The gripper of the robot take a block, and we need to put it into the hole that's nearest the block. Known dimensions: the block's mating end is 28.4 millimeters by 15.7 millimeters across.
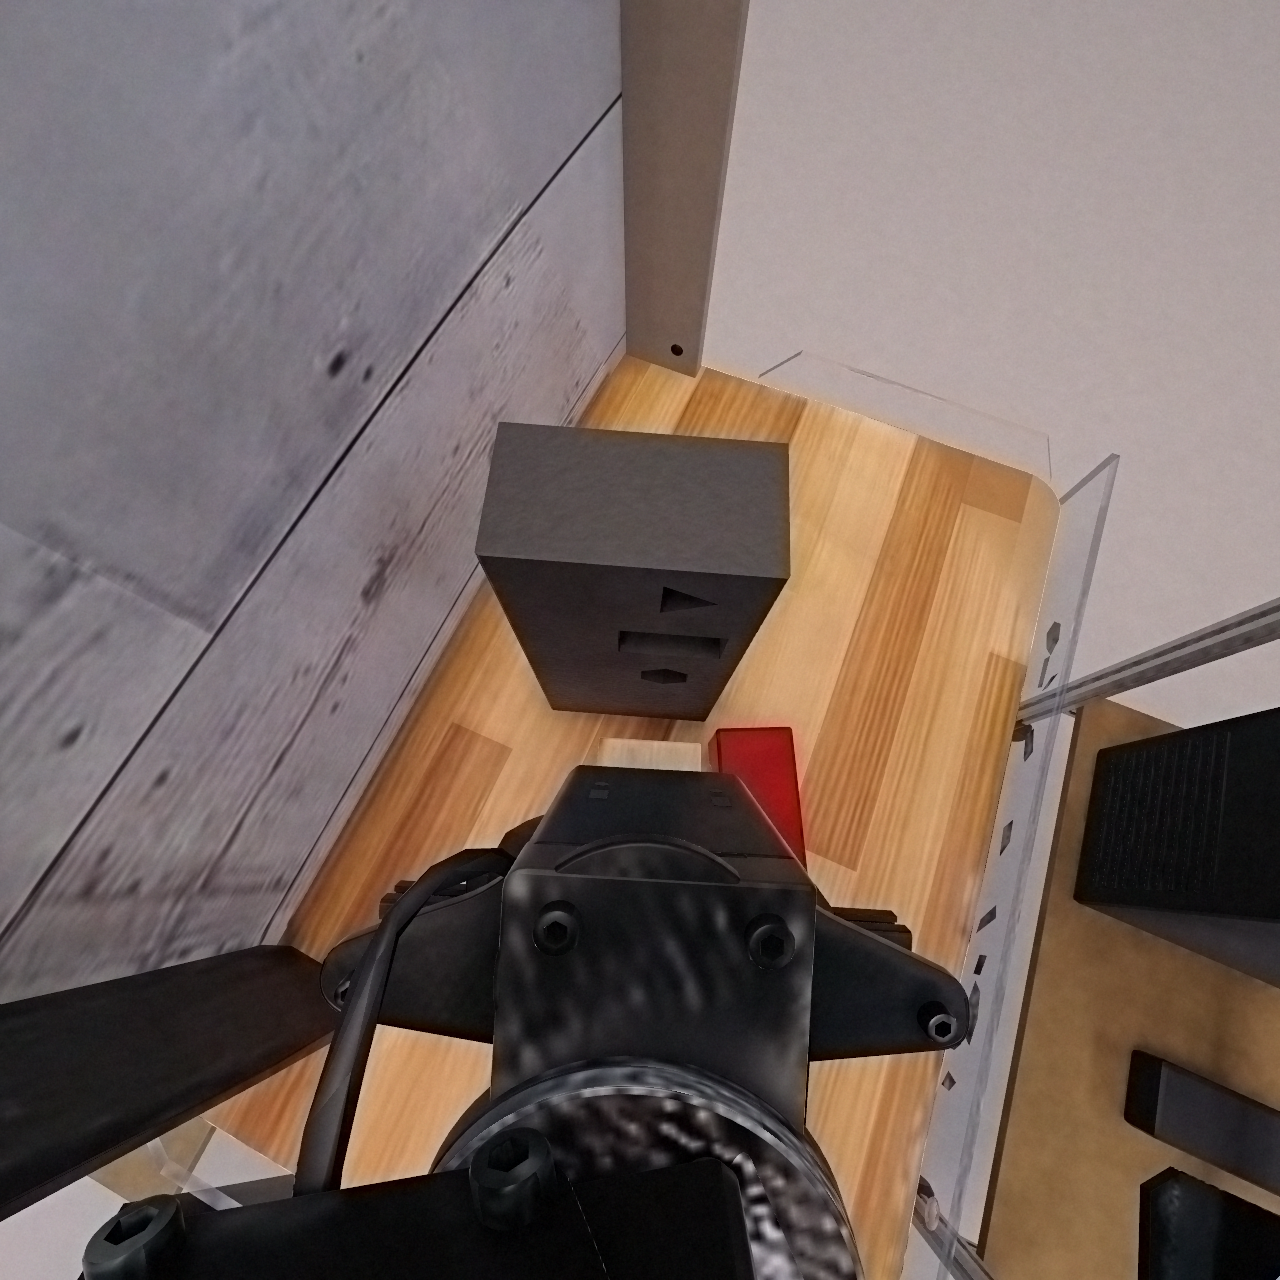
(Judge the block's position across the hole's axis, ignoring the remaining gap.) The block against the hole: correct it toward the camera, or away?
toward the camera

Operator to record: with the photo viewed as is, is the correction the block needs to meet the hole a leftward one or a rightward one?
Rightward

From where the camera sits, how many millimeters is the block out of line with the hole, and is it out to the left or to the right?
4.5 mm, to the left

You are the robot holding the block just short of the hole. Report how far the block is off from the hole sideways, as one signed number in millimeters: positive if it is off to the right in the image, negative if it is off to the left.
-4.5 mm

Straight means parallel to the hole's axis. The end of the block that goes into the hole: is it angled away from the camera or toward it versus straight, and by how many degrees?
Away from the camera, 17°
